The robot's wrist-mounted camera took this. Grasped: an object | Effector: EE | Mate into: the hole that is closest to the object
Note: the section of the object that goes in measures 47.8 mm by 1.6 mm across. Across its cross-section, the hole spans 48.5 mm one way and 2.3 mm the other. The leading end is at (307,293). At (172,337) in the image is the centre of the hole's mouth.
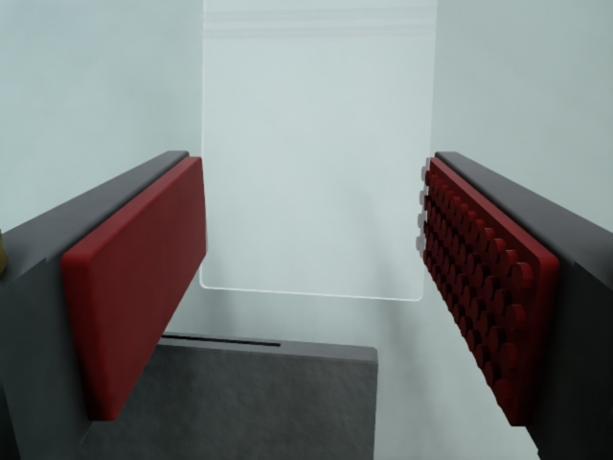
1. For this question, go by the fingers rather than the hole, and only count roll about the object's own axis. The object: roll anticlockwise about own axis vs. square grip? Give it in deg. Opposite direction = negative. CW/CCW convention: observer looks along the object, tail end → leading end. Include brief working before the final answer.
Across its leading end, its midline runs from (200,287) to (422,300)
Square in the fingers, that would run from (195,290) to (420,297)
So it's rolled about 8° clockwise
So: -8
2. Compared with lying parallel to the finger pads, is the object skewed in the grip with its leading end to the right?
No
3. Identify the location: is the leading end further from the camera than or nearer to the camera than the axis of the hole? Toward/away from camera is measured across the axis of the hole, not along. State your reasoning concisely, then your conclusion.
Leading end at (307,293), hole at (172,337)
Gap along the axis ≈ 11.6 mm
Pushed straight in, it lands at (305,347)
Its miss has a component of 10.2 px nearer to the camera
Scale that way ≈ 1.35 px/mm
Offset = 10.2 / 1.35 = 7.6 mm
So: Nearer
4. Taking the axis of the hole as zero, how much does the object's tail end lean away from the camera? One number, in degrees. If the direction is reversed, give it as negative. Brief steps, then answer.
Leading end at (307,293)
50 mm back along its center line: (315,53)
If it were straight, that would be at (317,54)
The difference has a component of 0.6 px nearer to the camera
At about 1.54 px/mm, that's 0.6 / 1.54 = 0.4 mm
Its tail end leans asin(0.4 / 50) = 0° that way
So: 0
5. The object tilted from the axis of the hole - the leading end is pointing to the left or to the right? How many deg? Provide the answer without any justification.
Right, 1°
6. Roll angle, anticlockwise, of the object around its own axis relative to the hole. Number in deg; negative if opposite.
-2
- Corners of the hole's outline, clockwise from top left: (67,330), (73,328), (281,343), (279,346)
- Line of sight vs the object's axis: 78°
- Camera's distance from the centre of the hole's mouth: 11.7 cm
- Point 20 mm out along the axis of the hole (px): (174,247)
